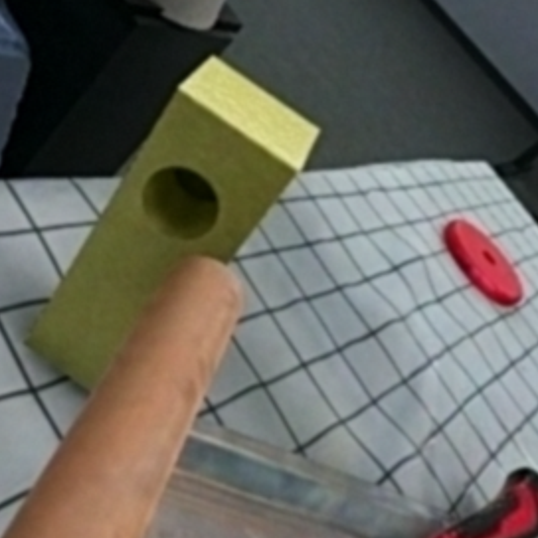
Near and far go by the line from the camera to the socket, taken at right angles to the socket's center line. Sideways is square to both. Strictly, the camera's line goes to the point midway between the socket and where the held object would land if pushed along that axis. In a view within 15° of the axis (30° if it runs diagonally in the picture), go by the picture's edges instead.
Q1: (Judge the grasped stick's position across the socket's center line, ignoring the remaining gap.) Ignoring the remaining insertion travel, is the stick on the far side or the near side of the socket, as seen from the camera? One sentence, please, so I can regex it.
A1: It is on the far side.

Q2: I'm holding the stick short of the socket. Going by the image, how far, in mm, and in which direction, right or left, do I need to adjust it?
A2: 23.4 mm, left

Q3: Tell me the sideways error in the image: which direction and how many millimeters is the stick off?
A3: Right, 23.4 mm
